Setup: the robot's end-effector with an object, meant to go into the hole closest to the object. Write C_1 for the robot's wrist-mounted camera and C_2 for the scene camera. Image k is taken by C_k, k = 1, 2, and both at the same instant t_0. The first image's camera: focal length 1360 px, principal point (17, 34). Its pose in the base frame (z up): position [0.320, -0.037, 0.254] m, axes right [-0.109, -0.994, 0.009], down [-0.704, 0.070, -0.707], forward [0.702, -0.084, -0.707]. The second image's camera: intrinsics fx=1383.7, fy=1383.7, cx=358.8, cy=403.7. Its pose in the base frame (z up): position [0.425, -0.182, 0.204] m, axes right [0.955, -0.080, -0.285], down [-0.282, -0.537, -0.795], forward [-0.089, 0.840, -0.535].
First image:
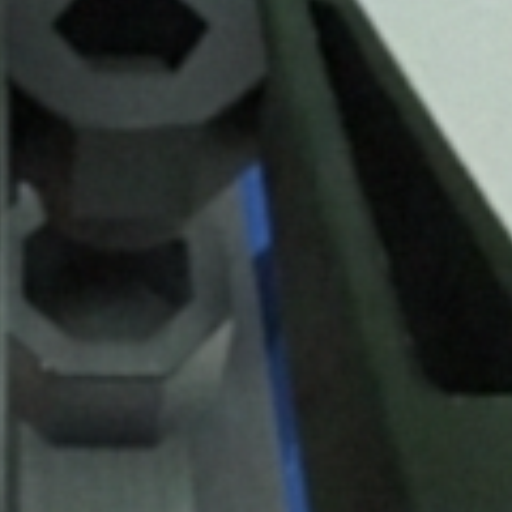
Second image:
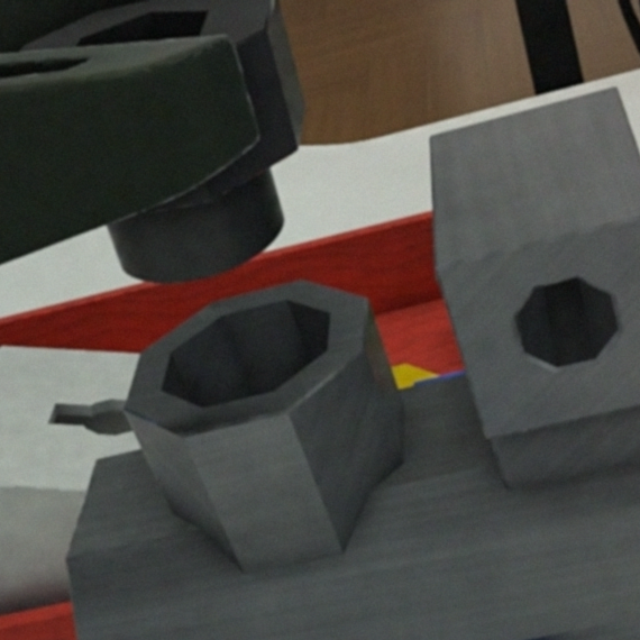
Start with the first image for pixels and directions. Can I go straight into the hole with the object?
Not yet. Swing the object's back end 4° closer to the camera, pivoting on its lower end. Then guide it straight in.
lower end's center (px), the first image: (118, 186)
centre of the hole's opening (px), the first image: (106, 268)
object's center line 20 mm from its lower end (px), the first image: (130, 33)
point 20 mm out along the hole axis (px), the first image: (118, 145)
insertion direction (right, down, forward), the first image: [-0.01, 0.71, 0.71]
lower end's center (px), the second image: (202, 241)
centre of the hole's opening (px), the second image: (246, 351)
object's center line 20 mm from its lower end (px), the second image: (141, 48)
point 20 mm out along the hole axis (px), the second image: (178, 182)
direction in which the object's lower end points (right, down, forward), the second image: [0.22, 0.81, 0.54]
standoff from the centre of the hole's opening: 13.5 mm
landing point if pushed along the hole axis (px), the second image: (248, 353)
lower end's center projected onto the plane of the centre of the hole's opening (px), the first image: (110, 267)
